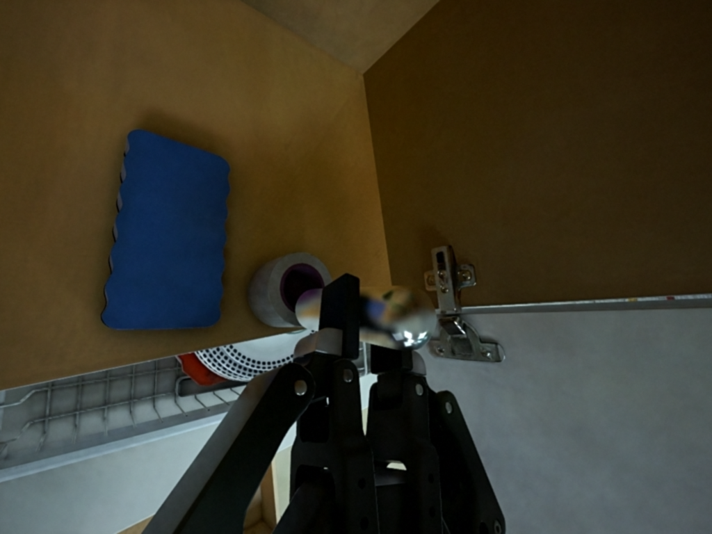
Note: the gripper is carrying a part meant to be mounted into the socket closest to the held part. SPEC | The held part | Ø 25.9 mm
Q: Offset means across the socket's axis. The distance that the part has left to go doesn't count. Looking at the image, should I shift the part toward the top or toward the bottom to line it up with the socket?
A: Shift it toward the top of the image.
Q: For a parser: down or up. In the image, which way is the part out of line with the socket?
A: down
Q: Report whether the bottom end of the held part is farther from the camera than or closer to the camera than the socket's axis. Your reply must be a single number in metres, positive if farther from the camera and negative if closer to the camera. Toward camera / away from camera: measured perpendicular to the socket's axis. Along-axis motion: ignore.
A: -0.001
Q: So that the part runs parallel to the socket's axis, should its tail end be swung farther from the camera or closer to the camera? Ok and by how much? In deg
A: farther, 8°
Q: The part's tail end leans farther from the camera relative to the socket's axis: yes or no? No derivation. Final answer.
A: no
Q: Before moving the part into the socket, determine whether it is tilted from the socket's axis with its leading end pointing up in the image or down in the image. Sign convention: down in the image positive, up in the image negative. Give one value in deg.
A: -4
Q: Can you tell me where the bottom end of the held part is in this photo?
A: (313, 309)
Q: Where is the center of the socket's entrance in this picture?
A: (303, 288)
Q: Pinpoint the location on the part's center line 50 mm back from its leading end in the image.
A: (357, 313)
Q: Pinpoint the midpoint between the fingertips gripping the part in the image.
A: (365, 291)
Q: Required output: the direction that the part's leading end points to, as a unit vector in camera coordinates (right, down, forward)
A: [-0.57, 0.08, 0.82]
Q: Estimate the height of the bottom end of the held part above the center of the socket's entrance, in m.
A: 0.010 m
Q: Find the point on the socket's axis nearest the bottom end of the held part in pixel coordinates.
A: (311, 287)
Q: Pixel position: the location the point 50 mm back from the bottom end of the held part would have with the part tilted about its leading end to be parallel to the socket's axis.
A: (366, 304)
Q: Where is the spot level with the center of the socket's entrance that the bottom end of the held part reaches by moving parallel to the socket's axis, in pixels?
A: (305, 309)
